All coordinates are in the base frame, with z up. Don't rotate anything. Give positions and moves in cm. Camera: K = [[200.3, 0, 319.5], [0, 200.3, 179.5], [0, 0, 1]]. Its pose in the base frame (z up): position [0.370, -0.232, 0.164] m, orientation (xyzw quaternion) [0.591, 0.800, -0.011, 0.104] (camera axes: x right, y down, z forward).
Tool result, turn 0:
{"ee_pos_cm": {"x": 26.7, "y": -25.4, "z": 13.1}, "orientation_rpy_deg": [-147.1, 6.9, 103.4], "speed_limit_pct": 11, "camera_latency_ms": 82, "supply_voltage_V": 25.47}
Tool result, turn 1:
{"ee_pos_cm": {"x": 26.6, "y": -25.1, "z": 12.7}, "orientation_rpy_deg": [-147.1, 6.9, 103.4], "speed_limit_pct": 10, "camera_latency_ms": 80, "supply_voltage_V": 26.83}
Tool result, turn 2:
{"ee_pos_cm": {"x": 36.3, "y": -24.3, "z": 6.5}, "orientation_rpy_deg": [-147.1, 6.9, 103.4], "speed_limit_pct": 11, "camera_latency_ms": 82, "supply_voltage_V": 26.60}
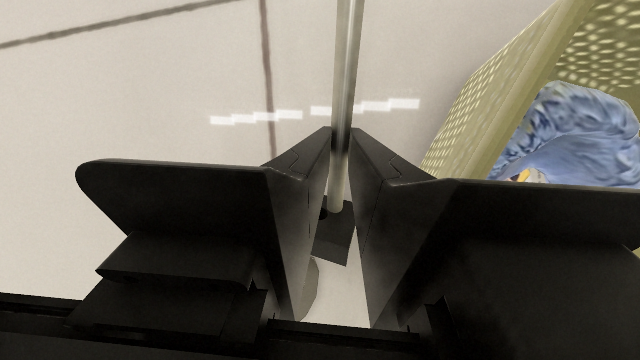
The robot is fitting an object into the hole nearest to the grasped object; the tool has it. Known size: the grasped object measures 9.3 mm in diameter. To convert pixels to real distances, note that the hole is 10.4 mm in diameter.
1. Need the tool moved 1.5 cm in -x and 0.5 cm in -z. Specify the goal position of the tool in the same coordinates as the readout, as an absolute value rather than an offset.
{"x": 34.8, "y": -24.3, "z": 6.0}
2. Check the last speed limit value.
11%
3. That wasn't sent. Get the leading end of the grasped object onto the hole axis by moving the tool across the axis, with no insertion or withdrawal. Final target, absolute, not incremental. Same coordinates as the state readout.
{"x": 36.5, "y": -25.2, "z": 6.6}
